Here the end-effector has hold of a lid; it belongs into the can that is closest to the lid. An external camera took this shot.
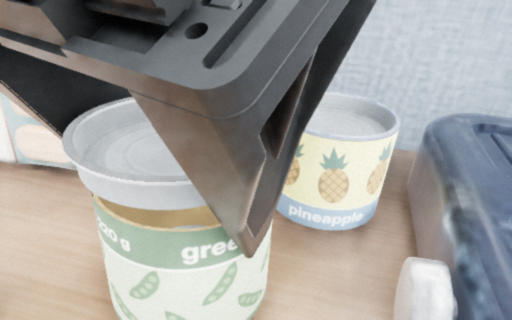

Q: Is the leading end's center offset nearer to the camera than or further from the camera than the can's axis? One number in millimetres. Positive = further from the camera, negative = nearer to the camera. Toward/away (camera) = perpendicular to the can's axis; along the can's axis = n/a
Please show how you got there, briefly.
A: Leading end at (175, 156), can at (187, 172)
Gap along the axis ≈ 8.4 mm
Pushed straight in, it lands at (176, 178)
Its miss has a component of 5.0 px nearer to the camera
Scale that way ≈ 1.51 px/mm
Offset = 5.0 / 1.51 = 3.3 mm
Answer: -3.3
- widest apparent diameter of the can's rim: 177 px
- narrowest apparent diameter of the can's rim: 92 px
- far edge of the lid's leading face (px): (174, 121)
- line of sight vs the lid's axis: 61 deg
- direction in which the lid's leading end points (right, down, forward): [-0.06, 0.87, 0.49]
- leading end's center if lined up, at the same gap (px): (186, 151)
